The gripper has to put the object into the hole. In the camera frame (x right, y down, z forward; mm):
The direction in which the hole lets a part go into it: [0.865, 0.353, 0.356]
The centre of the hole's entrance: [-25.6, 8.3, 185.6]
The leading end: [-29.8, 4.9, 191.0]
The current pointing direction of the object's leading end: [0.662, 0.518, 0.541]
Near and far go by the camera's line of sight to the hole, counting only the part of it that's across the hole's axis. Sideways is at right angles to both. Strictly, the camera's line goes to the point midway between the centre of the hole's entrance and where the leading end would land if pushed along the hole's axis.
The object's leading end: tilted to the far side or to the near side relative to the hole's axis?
Far side

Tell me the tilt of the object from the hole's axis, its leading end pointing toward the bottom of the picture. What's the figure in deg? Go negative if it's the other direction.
12

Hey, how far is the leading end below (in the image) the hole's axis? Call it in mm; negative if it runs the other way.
-2.2

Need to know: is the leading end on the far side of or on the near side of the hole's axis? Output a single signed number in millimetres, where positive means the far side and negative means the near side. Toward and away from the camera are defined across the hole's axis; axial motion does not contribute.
6.7
